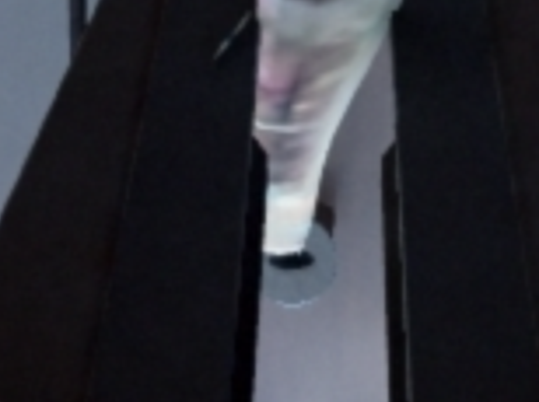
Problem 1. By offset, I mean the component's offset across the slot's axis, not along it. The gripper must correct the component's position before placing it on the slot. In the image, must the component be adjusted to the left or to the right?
To the right
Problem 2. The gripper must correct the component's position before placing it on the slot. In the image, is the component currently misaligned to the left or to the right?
To the left
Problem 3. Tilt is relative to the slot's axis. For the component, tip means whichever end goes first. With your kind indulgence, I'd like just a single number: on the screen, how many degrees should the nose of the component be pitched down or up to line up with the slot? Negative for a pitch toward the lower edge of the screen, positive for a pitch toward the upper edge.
+3.7°
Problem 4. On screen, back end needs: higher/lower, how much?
Lower, 3.7°
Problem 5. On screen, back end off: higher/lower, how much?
Higher, 3.7°
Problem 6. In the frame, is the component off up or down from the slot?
up
